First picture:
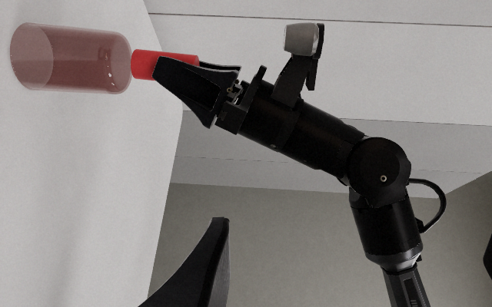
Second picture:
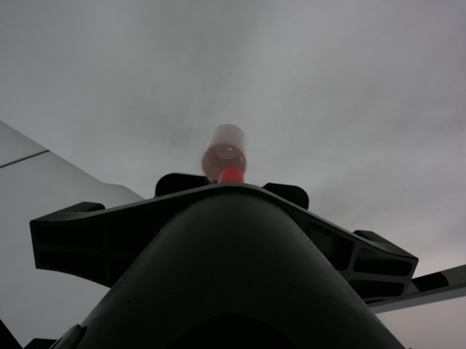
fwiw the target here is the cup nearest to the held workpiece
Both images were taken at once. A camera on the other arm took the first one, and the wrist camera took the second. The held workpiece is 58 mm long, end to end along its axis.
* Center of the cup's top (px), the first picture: x=123, y=64
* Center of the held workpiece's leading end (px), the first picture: x=136, y=64
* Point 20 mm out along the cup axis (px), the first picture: x=142, y=65
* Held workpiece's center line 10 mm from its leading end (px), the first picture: x=146, y=65
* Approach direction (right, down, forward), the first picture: [-0.99, -0.09, 0.06]
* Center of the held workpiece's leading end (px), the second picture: x=231, y=177
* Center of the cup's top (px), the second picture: x=223, y=167
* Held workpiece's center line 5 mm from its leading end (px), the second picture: x=231, y=180
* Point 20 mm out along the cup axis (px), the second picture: x=222, y=176
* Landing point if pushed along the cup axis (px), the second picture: x=232, y=170
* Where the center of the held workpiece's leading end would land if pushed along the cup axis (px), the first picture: x=118, y=62
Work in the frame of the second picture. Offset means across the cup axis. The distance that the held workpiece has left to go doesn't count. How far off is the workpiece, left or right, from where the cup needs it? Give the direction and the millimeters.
11.3 mm right
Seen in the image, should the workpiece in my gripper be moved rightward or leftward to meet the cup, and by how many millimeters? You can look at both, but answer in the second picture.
Leftward, 11.3 mm
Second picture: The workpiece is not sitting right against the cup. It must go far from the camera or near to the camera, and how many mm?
Near to the camera, by 2.3 mm.
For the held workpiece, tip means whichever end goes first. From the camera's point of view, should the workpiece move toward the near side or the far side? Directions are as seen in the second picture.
Toward the near side.
